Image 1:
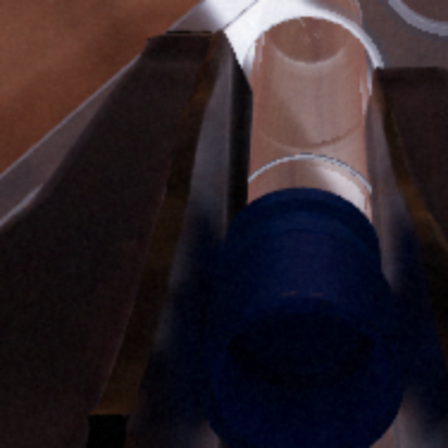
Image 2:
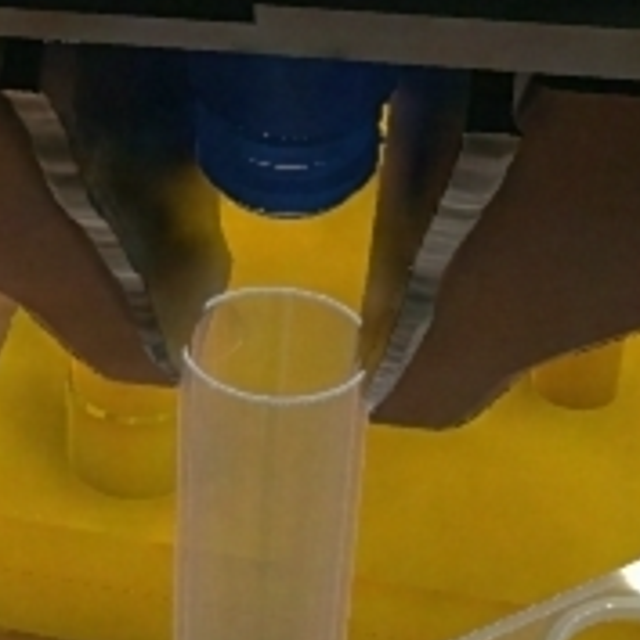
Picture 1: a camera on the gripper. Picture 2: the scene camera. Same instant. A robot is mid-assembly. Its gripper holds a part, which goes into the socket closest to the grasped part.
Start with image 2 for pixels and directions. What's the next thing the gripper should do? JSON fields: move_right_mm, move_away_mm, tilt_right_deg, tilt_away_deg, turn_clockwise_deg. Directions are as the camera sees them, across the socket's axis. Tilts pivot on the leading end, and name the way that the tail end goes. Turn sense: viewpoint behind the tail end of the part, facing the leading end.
{"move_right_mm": -0.1, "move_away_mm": -3.1, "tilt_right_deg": 0, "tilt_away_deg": 12, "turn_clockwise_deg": 0}
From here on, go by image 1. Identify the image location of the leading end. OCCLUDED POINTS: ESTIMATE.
(301, 244)
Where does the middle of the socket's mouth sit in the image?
(305, 230)
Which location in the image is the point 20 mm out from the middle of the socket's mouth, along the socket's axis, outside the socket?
(301, 333)
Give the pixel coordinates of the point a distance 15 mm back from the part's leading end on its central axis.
(300, 371)
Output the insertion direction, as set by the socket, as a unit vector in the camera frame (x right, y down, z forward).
[-0.02, -0.25, 0.97]
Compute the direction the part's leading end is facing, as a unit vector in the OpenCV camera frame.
[-0.03, -0.43, 0.90]
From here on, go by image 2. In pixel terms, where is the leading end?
(286, 165)
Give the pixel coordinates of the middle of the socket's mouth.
(276, 343)
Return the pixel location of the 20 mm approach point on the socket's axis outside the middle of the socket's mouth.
(290, 75)
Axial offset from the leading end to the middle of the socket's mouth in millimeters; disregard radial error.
12 mm
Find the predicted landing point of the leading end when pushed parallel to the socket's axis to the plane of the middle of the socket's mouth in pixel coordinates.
(279, 314)
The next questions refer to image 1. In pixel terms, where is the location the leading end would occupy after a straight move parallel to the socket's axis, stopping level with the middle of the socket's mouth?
(303, 191)
